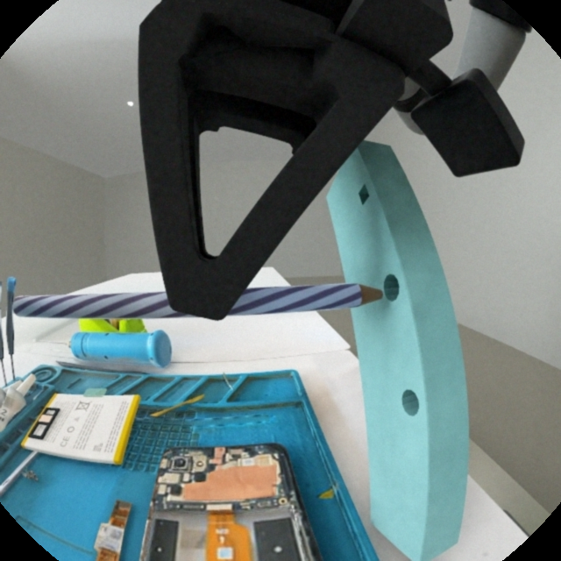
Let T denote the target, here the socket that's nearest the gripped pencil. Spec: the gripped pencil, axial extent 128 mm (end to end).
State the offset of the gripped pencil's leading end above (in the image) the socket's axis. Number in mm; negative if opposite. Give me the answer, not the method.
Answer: -1.8

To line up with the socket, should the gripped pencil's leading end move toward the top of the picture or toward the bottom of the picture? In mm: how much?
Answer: Up, 1.8 mm

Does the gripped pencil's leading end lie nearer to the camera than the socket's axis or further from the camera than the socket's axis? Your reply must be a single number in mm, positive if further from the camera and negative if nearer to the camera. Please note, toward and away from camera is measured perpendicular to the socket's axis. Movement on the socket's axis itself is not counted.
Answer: 0.5

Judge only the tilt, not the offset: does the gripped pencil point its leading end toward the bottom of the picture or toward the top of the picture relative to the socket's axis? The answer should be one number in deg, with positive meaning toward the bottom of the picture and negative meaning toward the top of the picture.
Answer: 1

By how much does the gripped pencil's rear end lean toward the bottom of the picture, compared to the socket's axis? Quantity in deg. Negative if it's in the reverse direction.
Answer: -1

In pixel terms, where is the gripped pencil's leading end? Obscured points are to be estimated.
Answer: [380, 294]

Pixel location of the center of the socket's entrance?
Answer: [391, 287]

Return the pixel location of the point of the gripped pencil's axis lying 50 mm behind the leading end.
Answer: [217, 304]

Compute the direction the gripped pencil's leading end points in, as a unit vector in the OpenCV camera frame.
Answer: [0.98, -0.04, 0.18]

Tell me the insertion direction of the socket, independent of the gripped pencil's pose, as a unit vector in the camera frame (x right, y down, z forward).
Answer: [0.98, -0.05, 0.17]

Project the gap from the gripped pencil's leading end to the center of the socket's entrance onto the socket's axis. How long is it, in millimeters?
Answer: 4.0 mm

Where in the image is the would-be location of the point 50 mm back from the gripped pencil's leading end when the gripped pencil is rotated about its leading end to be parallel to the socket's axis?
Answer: [217, 305]

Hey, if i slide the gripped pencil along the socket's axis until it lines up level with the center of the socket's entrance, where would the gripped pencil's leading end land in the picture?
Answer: [390, 293]
